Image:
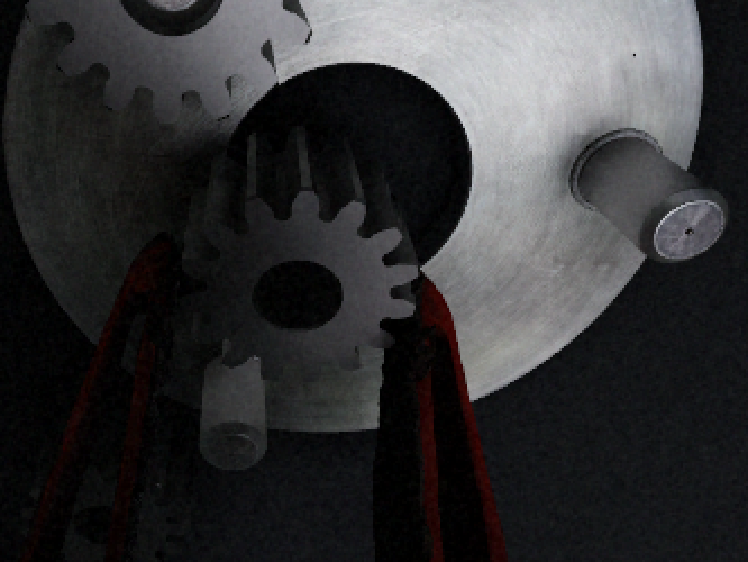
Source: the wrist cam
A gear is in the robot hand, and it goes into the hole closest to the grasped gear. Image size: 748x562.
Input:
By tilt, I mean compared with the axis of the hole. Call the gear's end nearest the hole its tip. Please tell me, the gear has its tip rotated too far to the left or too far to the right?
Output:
Too far to the right.

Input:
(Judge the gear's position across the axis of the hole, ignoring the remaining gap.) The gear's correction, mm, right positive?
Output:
11.8 mm

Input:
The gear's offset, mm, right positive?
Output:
-11.8 mm

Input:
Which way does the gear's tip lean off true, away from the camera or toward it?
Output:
Toward

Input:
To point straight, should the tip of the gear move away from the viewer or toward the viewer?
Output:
away

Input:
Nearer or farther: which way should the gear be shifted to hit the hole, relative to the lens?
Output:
Nearer
